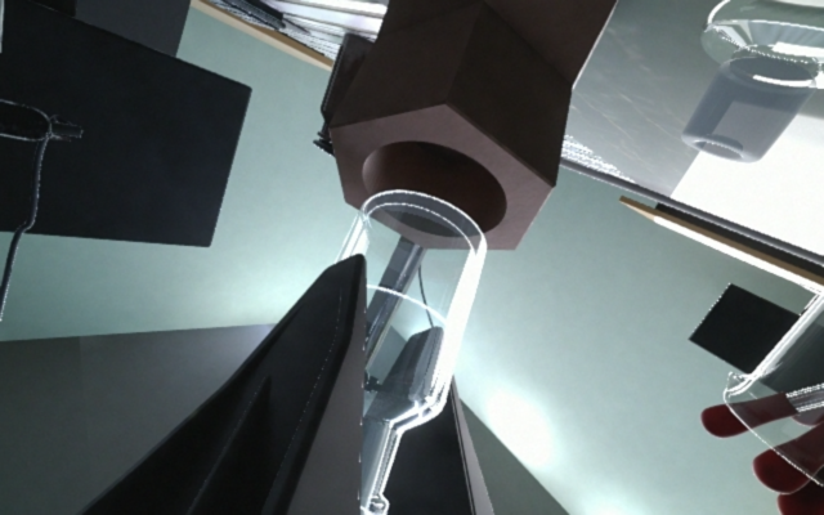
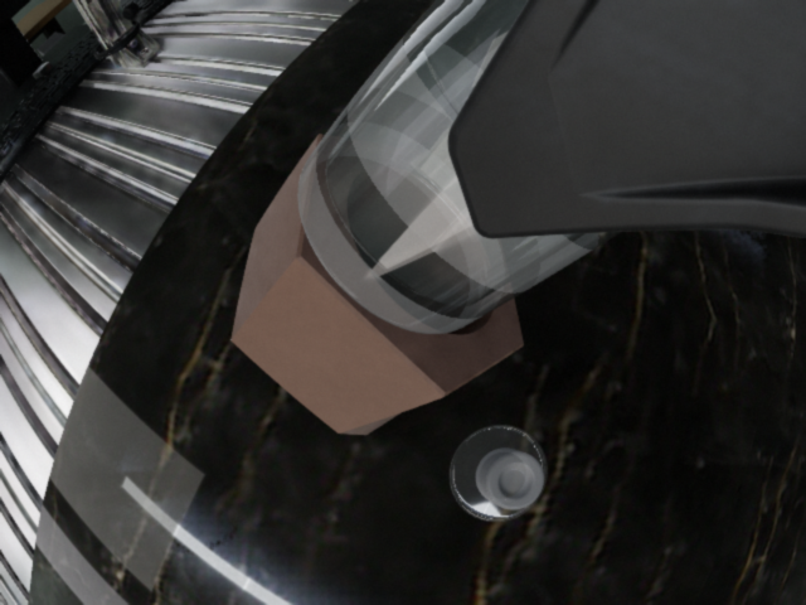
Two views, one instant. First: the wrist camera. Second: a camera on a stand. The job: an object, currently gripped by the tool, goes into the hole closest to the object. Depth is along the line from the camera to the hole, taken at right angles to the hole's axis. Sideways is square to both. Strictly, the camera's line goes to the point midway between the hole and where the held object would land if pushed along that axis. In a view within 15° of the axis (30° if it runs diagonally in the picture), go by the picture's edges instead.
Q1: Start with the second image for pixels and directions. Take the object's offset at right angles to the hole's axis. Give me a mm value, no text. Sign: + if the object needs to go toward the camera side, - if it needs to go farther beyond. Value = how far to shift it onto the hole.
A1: -13.6

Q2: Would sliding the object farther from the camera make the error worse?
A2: No
